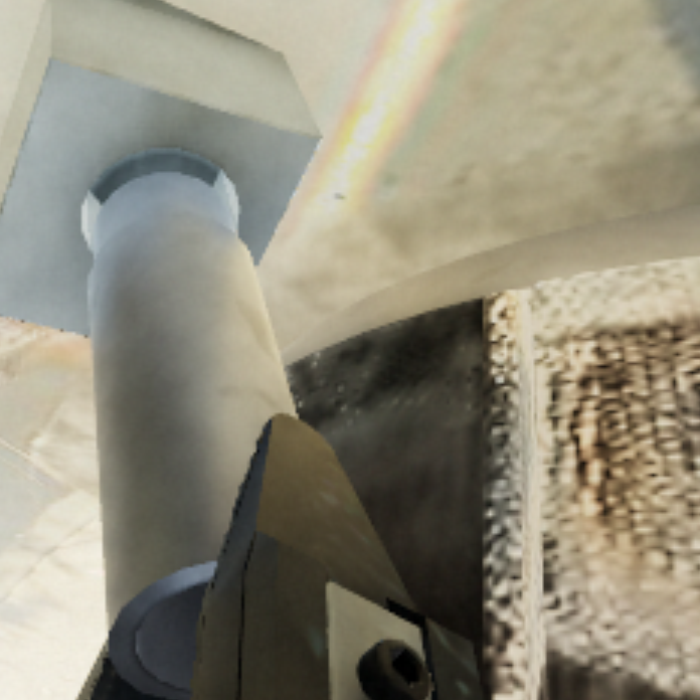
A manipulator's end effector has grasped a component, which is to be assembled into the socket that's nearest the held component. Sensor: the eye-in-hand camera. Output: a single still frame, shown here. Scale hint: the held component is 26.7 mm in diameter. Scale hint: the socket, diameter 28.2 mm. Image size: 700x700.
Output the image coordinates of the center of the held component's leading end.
[163, 232]
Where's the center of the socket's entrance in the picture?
[160, 218]
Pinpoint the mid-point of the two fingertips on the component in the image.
[233, 493]
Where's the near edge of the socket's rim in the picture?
[149, 148]
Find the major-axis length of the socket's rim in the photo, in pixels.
158
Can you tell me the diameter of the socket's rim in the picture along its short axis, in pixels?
132
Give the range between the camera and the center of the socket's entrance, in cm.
18.0 cm
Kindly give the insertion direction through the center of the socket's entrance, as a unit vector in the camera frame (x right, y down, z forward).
[-0.07, -0.55, 0.84]
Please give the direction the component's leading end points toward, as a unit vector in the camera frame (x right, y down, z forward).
[-0.07, -0.56, 0.82]
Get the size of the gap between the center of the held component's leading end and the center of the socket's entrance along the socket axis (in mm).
7.8
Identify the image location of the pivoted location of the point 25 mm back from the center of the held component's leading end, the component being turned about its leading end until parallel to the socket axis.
[177, 321]
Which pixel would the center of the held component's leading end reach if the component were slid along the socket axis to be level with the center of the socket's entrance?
[159, 208]
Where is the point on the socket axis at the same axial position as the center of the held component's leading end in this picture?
[164, 241]
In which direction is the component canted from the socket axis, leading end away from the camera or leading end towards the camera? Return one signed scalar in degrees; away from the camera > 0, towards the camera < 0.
-1.4
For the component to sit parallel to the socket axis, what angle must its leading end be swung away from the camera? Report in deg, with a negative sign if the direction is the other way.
+1.4
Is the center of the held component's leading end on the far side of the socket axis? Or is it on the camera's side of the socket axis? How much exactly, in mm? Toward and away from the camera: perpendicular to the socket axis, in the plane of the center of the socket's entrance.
2.1 mm to the camera's side
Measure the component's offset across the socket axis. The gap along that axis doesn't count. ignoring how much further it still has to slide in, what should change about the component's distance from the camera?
make it farther
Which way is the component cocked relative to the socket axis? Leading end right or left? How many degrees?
0.3° left
